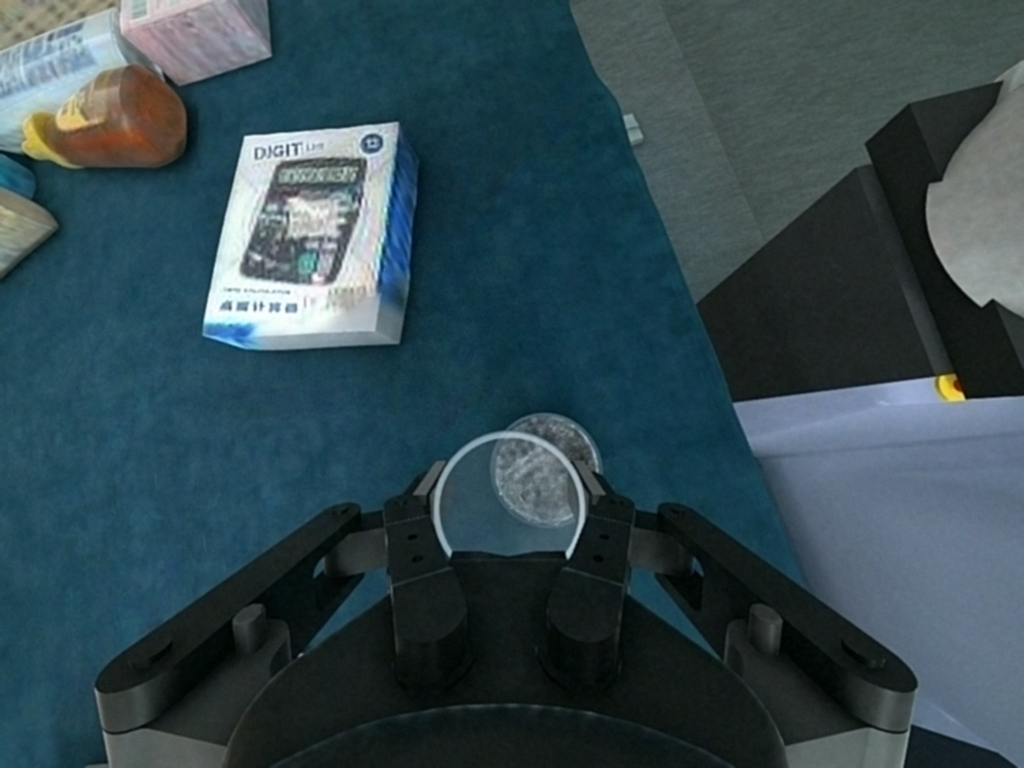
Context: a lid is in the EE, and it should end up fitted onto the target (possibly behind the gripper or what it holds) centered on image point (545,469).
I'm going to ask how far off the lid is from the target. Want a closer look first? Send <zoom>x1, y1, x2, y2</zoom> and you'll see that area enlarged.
<zoom>360, 300, 650, 590</zoom>
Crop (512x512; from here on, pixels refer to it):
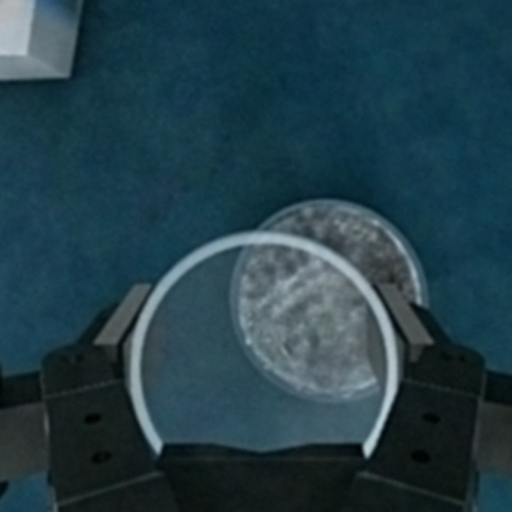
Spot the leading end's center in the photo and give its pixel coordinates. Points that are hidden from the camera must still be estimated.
(264, 357)
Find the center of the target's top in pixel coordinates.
(326, 298)
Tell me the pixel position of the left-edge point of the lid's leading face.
(136, 358)
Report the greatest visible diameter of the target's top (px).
207 px
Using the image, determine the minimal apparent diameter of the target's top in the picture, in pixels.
196 px
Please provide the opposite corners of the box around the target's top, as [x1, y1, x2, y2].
[229, 199, 428, 403]
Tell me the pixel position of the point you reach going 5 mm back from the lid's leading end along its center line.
(264, 365)
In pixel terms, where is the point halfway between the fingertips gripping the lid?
(264, 321)
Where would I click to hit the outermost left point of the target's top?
(228, 297)
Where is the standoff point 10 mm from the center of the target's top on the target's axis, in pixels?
(325, 303)
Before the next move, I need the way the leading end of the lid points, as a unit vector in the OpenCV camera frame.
[0.00, 0.06, 1.00]
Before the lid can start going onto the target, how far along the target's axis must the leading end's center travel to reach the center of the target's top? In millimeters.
Hard to tell from nearly end-on: about 22 to 39 mm. A side view would help.
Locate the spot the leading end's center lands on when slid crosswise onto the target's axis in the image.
(323, 318)
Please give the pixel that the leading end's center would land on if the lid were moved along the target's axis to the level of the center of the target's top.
(279, 330)
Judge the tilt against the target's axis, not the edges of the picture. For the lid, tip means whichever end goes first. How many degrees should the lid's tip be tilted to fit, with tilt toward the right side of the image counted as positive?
7°
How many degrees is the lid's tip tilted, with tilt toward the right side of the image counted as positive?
-7°
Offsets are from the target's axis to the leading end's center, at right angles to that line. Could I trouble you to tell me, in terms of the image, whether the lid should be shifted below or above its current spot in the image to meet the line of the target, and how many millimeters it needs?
Above, 9.2 mm
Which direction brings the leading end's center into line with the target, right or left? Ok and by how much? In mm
Right, 13.8 mm
